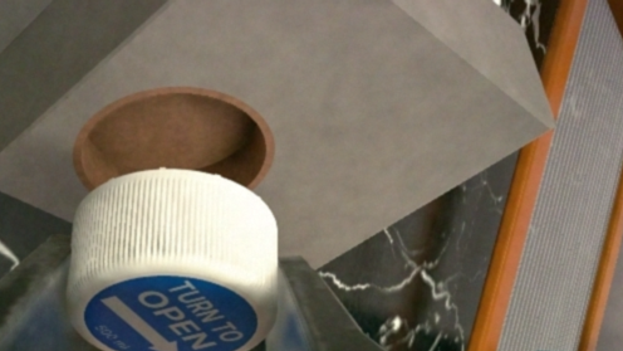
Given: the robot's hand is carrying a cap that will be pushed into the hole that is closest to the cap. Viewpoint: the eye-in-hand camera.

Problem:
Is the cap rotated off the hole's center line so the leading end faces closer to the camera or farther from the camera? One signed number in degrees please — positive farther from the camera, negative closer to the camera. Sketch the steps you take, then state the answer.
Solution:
If it were straight, the cap would be seen about 54° from end-on
It's seen about 55° from end-on
Its rear end leans 55 - 54 = 1° farther from the camera, so its leading end points closer to the camera
Answer: -1
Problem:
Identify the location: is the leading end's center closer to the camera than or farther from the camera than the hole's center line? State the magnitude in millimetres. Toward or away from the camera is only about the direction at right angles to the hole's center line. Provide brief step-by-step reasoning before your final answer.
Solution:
Leading end at (175, 230), hole at (174, 157)
Gap along the axis ≈ 21.9 mm
Pushed straight in, it lands at (167, 120)
Its miss has a component of 37.5 px closer to the camera
Scale that way ≈ 3.98 px/mm
Offset = 37.5 / 3.98 = 9.4 mm
Answer: 9.4 mm closer
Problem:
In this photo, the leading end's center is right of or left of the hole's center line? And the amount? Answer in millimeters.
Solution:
0.7 mm left
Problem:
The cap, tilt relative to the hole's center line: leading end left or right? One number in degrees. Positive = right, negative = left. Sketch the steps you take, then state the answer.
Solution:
Leading end at (175, 230)
10 mm back along its center line: (172, 287)
If it were straight, that would be at (179, 287)
The difference has a component of 6.9 px left
At about 6.94 px/mm, that's 6.9 / 6.94 = 1.0 mm
Its rear end leans asin(1.0 / 10) = 6° that way, so its leading end points right
Answer: 6
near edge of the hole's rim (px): (170, 93)
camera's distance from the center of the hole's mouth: 17.0 cm
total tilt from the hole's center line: 6°
